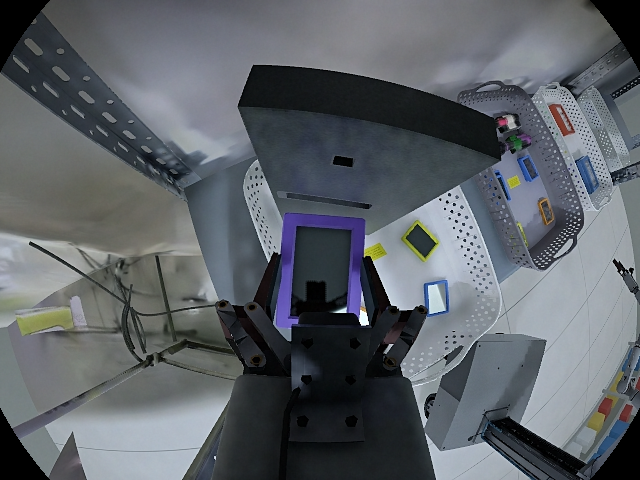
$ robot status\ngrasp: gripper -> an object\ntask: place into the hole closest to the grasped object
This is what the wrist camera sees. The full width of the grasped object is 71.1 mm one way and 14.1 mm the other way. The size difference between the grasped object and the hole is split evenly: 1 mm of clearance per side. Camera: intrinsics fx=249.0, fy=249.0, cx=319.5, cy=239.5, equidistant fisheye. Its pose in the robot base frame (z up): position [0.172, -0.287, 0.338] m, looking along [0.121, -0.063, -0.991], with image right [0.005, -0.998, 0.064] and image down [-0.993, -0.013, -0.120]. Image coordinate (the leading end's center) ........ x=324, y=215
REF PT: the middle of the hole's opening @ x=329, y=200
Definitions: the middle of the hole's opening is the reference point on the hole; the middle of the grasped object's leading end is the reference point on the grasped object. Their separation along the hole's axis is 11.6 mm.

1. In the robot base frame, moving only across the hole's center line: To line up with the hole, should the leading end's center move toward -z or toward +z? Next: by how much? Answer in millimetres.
Hard to tell from this view: somewhere between 3.0 mm +z and 16.0 mm +z. A closer look or another angle would help.
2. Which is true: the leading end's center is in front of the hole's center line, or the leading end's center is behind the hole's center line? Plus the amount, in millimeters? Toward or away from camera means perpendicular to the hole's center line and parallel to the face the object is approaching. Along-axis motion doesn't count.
Hard to tell from this view: probably between 2.0 mm behind and 15.0 mm behind. I'd look again from closer, or from another side.
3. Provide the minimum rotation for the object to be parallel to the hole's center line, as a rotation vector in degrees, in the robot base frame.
[0, 1, -3]
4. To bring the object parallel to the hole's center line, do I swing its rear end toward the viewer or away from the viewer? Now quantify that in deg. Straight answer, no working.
1 deg toward
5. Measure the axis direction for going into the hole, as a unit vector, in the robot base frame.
[0.99, -0.12, 0.00]
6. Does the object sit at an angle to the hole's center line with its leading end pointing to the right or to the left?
Left
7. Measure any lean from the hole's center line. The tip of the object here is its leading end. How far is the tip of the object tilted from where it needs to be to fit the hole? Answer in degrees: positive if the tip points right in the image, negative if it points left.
-3°
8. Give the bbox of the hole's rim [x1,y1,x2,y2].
[285, 192, 373, 209]
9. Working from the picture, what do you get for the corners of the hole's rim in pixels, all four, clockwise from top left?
x=285, y=192, x=373, y=204, x=368, y=209, x=287, y=197
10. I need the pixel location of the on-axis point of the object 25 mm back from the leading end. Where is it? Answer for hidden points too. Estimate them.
x=322, y=244
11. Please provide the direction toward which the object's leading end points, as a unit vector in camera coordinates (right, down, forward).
[0.07, -0.99, 0.11]
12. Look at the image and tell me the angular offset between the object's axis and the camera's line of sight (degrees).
78
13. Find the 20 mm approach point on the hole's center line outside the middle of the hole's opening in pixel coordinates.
x=326, y=223
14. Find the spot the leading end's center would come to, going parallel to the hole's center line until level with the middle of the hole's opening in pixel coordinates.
x=326, y=203
